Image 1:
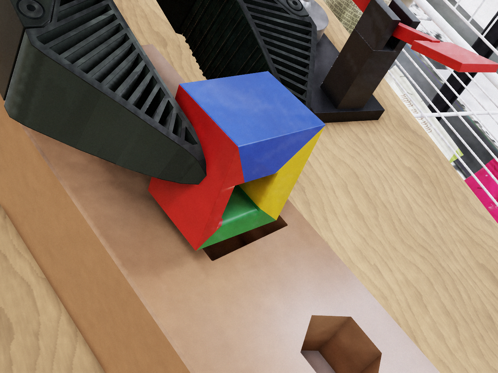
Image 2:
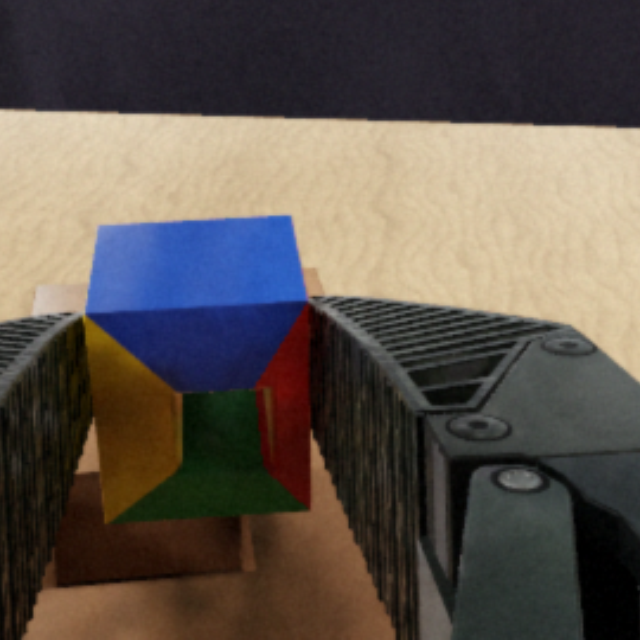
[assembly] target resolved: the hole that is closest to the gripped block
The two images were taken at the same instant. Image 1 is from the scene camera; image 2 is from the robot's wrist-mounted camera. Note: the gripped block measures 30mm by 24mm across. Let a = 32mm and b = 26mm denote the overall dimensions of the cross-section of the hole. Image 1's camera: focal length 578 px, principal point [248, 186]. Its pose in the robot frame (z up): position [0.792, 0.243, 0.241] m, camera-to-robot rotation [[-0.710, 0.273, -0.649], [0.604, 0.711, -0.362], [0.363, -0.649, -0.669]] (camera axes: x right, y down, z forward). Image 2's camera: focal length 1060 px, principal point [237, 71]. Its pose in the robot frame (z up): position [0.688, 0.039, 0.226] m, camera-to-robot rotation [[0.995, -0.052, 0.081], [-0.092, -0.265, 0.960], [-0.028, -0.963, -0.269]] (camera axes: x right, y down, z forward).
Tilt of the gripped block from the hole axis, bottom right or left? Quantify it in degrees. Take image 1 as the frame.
Right, 4°
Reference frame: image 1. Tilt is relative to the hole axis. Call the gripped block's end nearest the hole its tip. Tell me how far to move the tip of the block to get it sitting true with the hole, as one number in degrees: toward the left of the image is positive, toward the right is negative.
4°
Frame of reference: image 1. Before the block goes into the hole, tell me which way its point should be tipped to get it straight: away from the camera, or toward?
Away
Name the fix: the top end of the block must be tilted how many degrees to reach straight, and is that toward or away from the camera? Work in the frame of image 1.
4 degrees toward the camera
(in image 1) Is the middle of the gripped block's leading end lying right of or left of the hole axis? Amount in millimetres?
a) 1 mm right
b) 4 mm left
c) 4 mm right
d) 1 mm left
b
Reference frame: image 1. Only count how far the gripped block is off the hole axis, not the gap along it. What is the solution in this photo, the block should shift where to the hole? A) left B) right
B
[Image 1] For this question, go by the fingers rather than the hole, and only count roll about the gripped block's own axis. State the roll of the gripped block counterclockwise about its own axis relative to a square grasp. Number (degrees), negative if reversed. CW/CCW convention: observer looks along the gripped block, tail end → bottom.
0
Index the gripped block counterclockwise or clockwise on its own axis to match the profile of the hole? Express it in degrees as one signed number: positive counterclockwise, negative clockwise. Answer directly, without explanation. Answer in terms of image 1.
3
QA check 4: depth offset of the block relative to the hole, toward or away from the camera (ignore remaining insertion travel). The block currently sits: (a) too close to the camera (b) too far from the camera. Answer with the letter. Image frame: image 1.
a
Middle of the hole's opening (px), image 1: [226, 210]
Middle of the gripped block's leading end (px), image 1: [213, 205]
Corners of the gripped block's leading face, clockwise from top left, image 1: [146, 190], [228, 167], [276, 220], [195, 251]
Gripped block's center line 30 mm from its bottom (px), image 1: [246, 123]
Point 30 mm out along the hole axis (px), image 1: [263, 142]
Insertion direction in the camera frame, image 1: [-0.36, 0.65, 0.67]
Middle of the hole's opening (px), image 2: [144, 519]
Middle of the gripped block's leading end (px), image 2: [207, 461]
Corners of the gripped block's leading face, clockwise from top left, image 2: [115, 416], [295, 405], [312, 512], [105, 525]
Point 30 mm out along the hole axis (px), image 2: [134, 347]
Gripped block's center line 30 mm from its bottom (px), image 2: [197, 295]
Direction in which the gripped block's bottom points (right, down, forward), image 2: [0.04, 0.93, 0.36]
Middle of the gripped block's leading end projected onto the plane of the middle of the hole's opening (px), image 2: [209, 508]
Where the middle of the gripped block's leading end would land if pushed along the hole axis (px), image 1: [204, 224]
